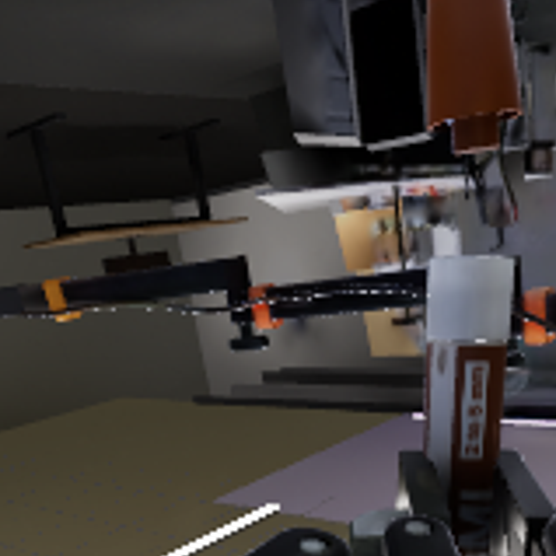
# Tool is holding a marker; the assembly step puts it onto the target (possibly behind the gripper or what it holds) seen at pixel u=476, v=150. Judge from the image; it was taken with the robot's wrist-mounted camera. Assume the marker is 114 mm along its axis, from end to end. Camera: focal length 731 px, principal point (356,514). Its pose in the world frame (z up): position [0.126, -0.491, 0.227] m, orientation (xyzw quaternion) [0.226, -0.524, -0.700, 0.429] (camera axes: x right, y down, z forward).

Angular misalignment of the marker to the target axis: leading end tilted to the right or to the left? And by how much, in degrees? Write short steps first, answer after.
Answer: Leading end at (471,257)
50 mm back along its center line: (458,487)
If it were straight, that would be at (488,482)
The difference has a component of 29.7 px to the left
At about 4.36 px/mm, that's 29.7 / 4.36 = 6.8 mm
Its tail end leans asin(6.8 / 50) = 8° that way, so its leading end points to the right
Answer: 8° right
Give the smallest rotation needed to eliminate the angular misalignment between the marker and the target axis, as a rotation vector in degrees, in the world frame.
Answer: [5, -7, 0]
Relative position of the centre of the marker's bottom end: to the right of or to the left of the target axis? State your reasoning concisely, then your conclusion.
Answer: Leading end at (471,257), target at (476,150)
Gap along the axis ≈ 20.1 mm
Pushed straight on, it lands at (463,152)
Its miss has a component of 13.1 px to the left
Scale that way ≈ 5.11 px/mm
Offset = 13.1 / 5.11 = 2.6 mm
Answer: left
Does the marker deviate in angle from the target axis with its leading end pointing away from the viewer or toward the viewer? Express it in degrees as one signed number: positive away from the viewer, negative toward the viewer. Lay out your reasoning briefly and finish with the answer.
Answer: If it were straight, the marker would be seen about 92° from end-on
It's seen about 88° from end-on
Its tail end leans 92 - 88 = 4° toward the viewer, so its leading end points away from the viewer
Answer: 4
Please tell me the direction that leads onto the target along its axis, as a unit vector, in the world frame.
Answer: [0.00, 0.00, -1.00]
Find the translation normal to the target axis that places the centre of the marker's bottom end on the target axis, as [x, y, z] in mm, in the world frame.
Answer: [-0.7, -2.5, 0.0]
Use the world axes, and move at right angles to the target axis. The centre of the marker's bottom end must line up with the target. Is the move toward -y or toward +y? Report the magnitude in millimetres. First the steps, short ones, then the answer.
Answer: Move to the right ≈ 2.6 mm, along [-0.40, -0.92, 0.00]
Move away from the viewer ≈ -0.4 mm, along [-0.92, 0.40, 0.00]
y: 2.6 × -0.92 + -0.4 × 0.4 = -2.6 mm
Answer: 2.6 mm -y
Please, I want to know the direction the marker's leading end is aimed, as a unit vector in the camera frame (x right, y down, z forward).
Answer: [0.01, -0.95, -0.30]
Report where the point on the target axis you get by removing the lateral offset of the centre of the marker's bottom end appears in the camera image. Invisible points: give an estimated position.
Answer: (484,256)
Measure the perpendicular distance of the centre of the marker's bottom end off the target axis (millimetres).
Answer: 2.6
